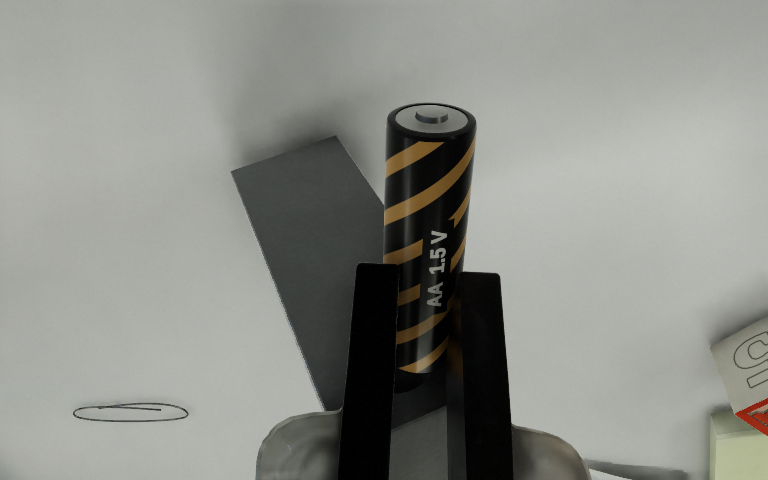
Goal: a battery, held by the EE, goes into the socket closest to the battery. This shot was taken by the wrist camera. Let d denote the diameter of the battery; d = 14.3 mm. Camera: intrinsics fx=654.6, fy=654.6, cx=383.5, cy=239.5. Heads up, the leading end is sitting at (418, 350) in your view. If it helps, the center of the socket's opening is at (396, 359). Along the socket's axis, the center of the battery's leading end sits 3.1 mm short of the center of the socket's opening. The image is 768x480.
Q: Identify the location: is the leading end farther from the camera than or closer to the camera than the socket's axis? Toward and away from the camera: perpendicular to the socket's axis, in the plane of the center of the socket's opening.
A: Closer
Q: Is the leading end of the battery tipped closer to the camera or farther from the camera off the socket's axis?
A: Closer
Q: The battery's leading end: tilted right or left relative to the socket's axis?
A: Left
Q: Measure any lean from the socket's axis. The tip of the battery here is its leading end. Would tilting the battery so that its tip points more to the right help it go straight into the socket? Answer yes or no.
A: yes
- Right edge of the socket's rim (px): (435, 352)
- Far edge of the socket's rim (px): (391, 329)
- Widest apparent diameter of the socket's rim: 80 px
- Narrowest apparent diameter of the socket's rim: 64 px
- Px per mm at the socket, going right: 5.0
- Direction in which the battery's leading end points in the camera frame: [-0.01, 0.84, 0.55]
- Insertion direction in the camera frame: [0.15, 0.74, 0.66]
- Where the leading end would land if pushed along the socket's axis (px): (419, 359)
